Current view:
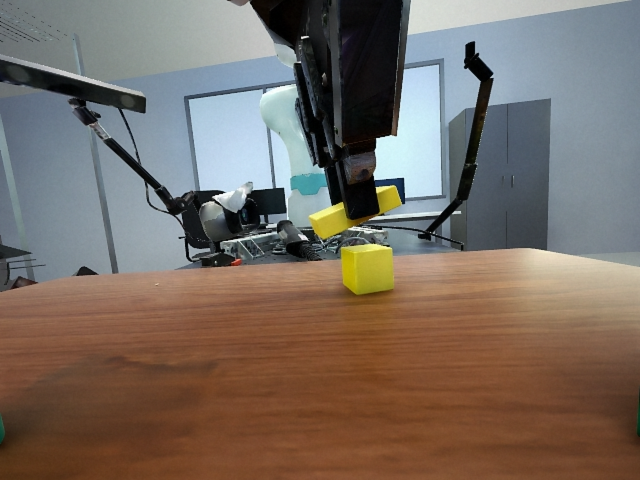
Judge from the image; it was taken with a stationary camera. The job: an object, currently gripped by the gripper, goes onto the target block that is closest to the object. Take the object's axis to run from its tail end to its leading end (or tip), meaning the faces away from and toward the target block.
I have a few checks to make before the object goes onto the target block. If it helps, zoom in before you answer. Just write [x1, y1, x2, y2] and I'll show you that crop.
[290, 160, 420, 290]
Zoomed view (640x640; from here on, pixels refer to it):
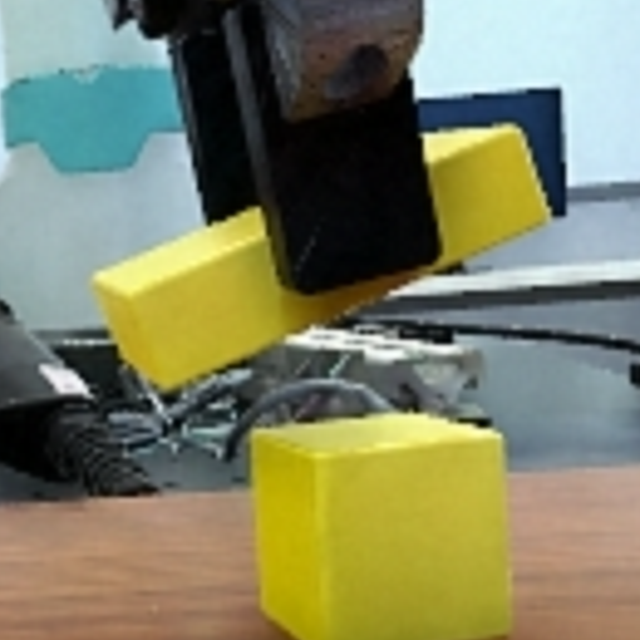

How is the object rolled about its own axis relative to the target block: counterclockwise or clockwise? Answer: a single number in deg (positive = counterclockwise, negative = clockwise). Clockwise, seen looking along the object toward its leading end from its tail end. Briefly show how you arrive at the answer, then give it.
Across its leading end, its midline runs from [142, 377] to [503, 218]
Matched to the target block, that would run from [144, 378] to [499, 218]
So it's rolled about 2° clockwise
Answer: -2

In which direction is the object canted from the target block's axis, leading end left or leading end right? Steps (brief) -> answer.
Leading end at [326, 296]
10 mm back along its center line: [304, 233]
If it were straight, that would be at [322, 228]
The difference has a component of 18.2 px left
At about 6.89 px/mm, that's 18.2 / 6.89 = 2.6 mm
Its tail end leans asin(2.6 / 10) = 15° that way, so its leading end points right
Answer: right

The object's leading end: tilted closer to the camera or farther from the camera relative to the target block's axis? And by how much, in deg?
farther, 12°
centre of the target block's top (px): [369, 429]
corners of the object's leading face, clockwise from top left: [123, 363], [458, 216], [555, 221], [165, 395]
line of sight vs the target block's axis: 82°
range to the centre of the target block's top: 17.5 cm
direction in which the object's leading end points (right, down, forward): [0.36, 0.90, 0.24]
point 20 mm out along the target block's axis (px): [361, 295]
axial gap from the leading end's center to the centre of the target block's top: 20.1 mm
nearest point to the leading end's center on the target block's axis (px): [361, 294]
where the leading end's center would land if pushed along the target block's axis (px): [334, 430]
